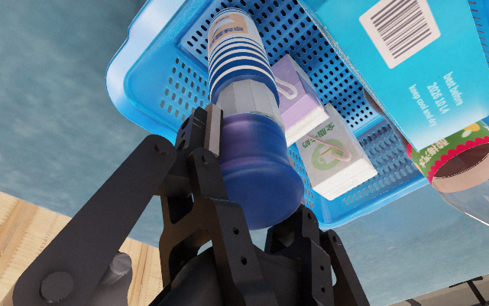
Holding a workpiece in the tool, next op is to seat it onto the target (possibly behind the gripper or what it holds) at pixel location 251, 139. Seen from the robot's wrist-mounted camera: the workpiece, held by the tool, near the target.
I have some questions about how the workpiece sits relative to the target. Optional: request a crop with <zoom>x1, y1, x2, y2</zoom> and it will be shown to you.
<zoom>130, 60, 330, 260</zoom>
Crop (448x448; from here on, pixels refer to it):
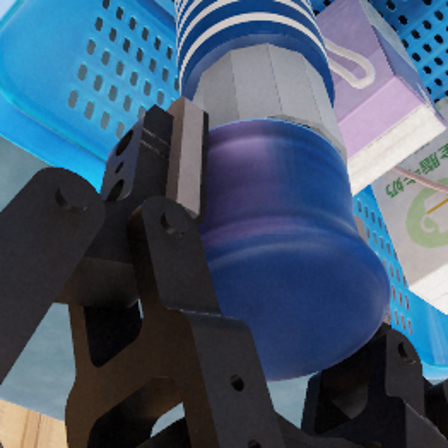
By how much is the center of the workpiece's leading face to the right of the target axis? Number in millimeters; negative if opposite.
-5
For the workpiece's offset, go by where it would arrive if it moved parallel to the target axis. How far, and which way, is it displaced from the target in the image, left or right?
5 mm left
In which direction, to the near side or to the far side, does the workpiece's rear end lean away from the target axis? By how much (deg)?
Near side, 0.6°
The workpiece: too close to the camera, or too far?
Too close
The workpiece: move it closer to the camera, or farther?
Farther
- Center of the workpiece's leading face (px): (255, 197)
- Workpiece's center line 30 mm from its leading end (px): (267, 292)
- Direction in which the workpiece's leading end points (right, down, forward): [-0.09, -0.68, 0.73]
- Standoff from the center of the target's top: 10 mm
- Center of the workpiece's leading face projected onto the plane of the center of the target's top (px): (251, 172)
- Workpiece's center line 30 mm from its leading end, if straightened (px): (269, 293)
